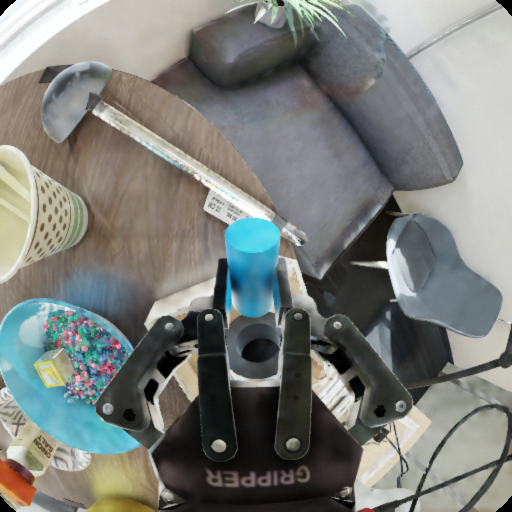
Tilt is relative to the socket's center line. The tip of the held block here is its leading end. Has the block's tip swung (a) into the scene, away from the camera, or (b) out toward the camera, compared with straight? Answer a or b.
a
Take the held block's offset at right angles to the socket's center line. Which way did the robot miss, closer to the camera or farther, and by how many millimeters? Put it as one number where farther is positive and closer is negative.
+17.9 mm
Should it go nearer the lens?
Yes
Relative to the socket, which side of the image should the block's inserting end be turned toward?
Right
